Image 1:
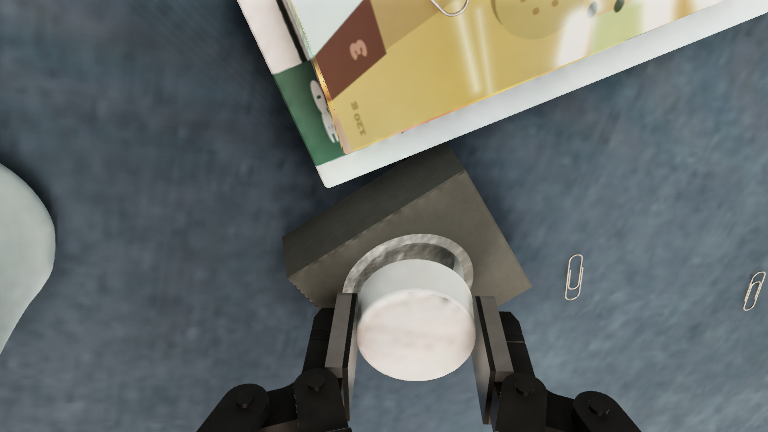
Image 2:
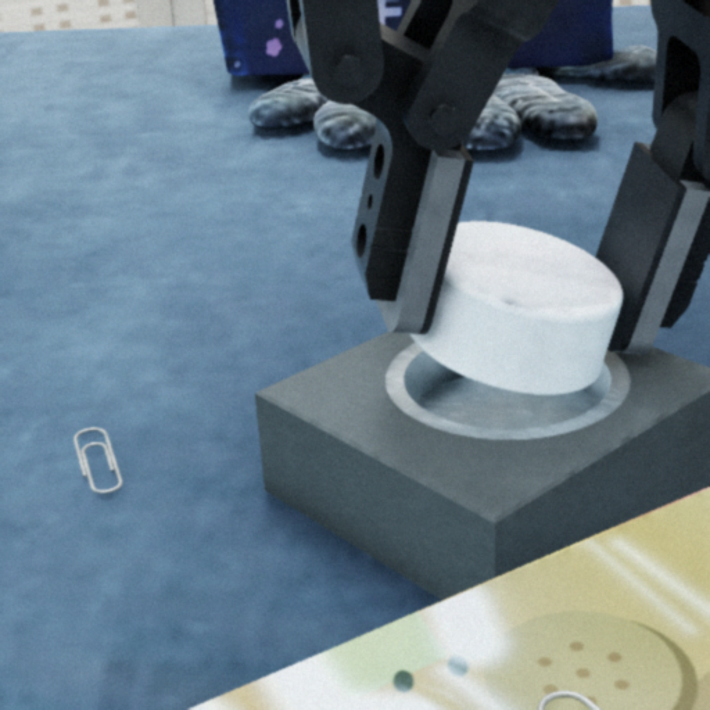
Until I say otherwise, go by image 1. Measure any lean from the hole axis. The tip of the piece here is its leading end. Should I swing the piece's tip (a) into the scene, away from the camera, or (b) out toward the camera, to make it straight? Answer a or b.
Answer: b
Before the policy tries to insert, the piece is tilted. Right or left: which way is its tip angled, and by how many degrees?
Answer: Right, 12 degrees
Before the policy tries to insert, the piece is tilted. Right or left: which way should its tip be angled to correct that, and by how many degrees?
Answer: Left, 12 degrees
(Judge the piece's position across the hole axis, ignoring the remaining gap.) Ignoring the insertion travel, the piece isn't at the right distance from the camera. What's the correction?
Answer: Bring it closer to the camera.
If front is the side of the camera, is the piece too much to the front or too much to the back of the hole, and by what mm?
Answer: Too much to the back, 1.8 mm.
